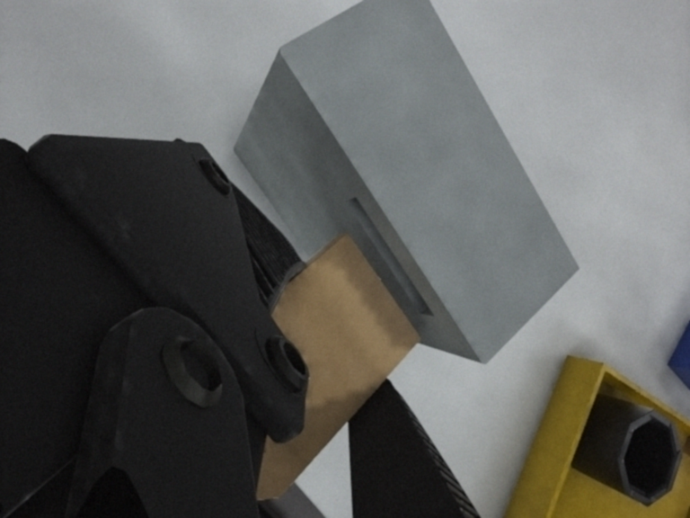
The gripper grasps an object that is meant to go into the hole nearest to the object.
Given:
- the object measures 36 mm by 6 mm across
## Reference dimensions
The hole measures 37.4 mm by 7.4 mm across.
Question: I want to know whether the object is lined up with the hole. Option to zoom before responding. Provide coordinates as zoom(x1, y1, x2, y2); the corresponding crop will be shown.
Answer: zoom(220, 120, 480, 380)
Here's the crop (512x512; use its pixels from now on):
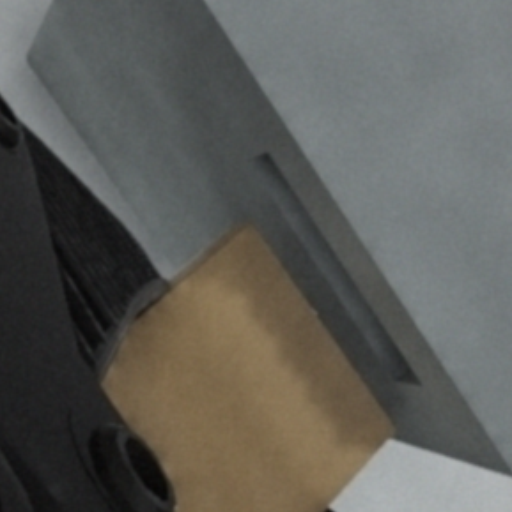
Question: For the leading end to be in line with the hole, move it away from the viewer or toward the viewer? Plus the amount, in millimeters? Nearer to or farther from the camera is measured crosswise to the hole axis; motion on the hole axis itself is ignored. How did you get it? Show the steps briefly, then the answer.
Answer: Leading end at x=315, y=329, hole at x=335, y=273
Gap along the axis ≈ 5.2 mm
Pushed straight in, it lands at x=343, y=306
Its miss has a component of 15.2 px away from the viewer
Scale that way ≈ 2.72 px/mm
Offset = 15.2 / 2.72 = 5.6 mm
=> toward, 5.6 mm
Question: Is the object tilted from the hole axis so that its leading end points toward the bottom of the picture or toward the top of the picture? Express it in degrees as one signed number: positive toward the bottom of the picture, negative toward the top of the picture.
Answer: -4
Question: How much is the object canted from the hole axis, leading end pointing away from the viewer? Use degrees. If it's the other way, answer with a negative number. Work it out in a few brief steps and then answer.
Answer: If it were straight, the object would be seen about 71° from end-on
It's seen about 65° from end-on
Its tail end leans 71 - 65 = 6° toward the viewer, so its leading end points away from the viewer
=> +6
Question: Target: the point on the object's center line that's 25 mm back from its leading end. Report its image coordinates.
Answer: x=185, y=456
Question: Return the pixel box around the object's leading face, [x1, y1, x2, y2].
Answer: [230, 220, 398, 429]
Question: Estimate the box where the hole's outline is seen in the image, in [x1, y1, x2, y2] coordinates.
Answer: [246, 151, 423, 386]
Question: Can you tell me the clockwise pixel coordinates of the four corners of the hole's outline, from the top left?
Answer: x=246, y=160, x=267, y=151, x=423, y=386, x=394, y=381
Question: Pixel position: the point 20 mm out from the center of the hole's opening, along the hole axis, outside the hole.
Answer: x=220, y=367
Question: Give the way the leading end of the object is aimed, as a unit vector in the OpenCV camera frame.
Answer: [0.68, -0.61, 0.41]
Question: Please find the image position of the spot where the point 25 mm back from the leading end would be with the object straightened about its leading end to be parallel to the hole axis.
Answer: x=173, y=448
